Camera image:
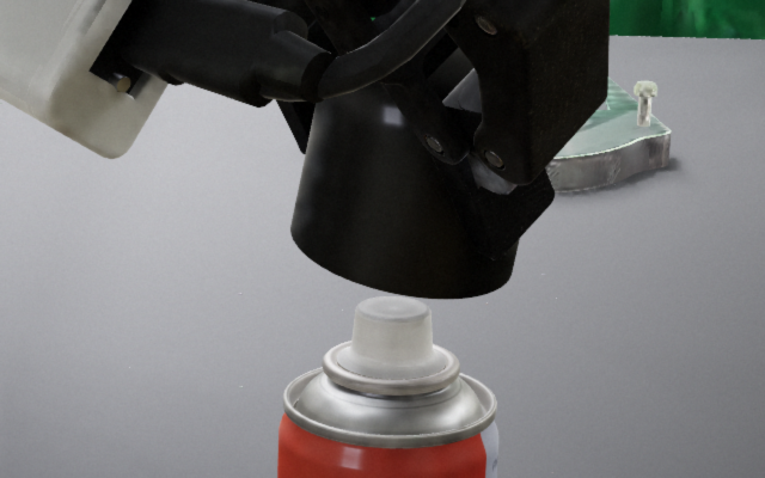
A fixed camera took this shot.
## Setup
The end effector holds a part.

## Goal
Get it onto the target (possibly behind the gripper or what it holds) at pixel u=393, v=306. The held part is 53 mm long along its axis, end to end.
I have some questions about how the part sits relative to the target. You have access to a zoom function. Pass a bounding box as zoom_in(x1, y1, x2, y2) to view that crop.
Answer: zoom_in(200, 10, 660, 470)
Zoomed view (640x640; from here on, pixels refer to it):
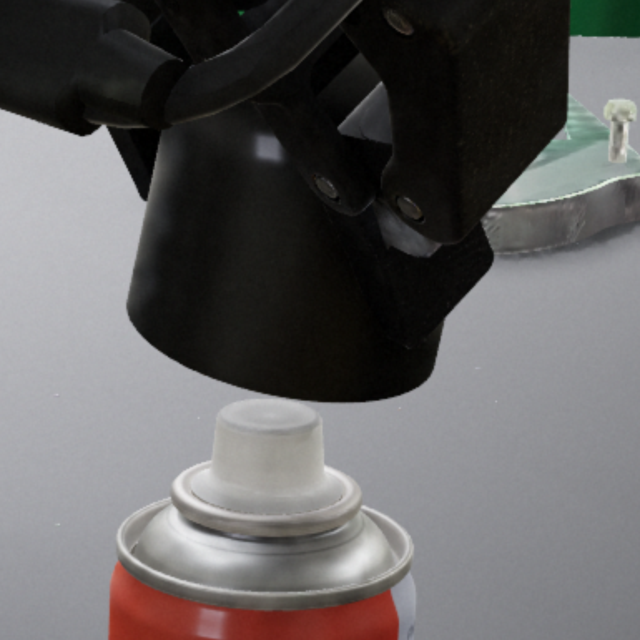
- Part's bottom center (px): (280,332)
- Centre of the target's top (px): (269,413)
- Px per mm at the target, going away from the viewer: 1.9
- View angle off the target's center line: 71°
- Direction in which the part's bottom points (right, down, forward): [-0.19, 0.90, 0.39]
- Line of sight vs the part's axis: 67°
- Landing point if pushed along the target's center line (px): (277,415)
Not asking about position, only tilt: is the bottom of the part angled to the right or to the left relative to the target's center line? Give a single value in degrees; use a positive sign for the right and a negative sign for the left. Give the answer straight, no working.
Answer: -9
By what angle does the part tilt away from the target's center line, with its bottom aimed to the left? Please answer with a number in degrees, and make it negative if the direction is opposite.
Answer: 9
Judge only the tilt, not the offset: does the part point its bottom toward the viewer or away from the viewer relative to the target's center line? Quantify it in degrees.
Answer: 6° away
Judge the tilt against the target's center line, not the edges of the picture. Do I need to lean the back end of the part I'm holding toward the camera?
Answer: No.
